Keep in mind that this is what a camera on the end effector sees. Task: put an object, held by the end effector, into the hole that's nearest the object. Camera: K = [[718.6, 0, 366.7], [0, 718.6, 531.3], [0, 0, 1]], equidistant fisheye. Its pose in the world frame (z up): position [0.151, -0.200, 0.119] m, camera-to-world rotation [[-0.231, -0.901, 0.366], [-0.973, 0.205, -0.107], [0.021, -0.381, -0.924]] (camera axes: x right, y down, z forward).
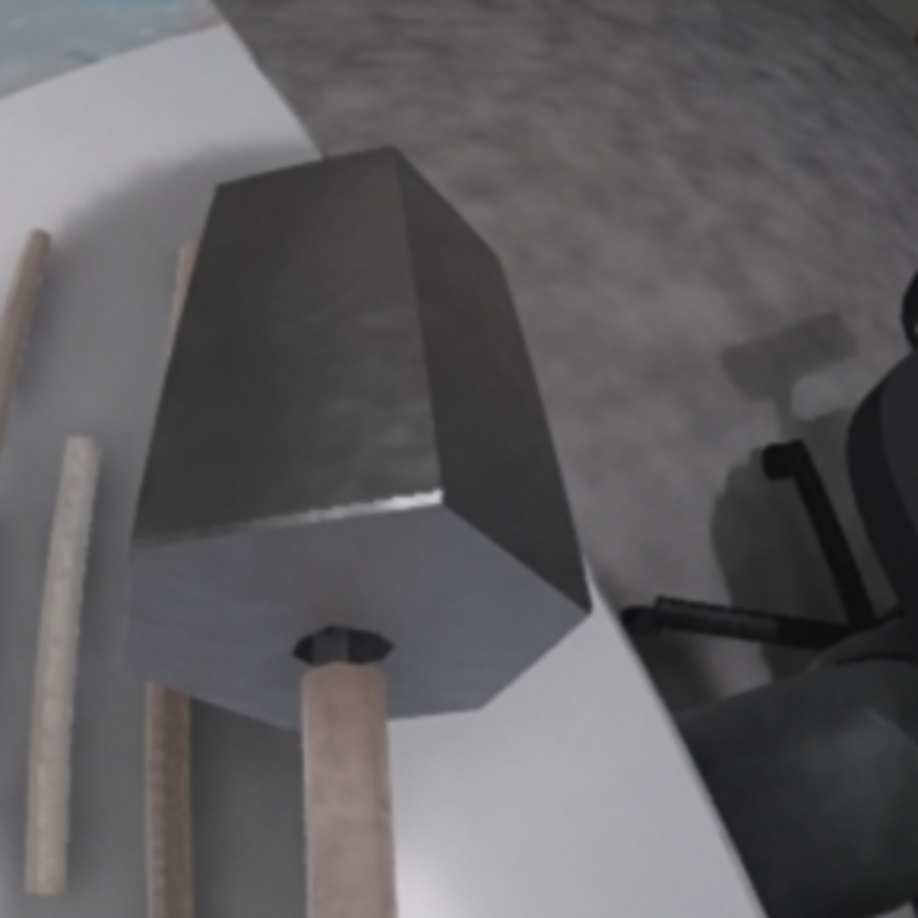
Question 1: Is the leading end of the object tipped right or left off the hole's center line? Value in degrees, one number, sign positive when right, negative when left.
-1
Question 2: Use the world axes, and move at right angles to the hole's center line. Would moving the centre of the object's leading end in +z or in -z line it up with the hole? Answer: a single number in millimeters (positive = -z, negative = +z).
-0.5
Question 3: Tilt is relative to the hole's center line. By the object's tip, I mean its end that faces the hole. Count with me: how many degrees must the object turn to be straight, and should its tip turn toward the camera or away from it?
6 degrees, away from the camera.
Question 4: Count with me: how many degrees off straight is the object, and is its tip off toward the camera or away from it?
6 degrees, toward the camera.
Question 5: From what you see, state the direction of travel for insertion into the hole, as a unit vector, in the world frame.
[0.95, -0.20, -0.23]
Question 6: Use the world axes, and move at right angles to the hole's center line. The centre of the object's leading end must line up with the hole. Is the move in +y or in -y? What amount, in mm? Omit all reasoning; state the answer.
-y, 0.2 mm
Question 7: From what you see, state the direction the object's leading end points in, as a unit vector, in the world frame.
[0.97, -0.19, -0.12]
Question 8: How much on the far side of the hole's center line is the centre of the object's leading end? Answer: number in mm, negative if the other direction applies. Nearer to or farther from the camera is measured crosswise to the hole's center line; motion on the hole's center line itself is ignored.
0.6
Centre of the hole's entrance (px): [343, 649]
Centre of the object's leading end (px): [341, 675]
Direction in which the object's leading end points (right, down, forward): [-0.04, -0.87, 0.49]
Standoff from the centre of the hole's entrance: 2.2 mm
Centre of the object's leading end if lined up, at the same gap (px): [343, 672]
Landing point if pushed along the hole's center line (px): [340, 652]
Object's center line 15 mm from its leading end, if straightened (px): [344, 846]
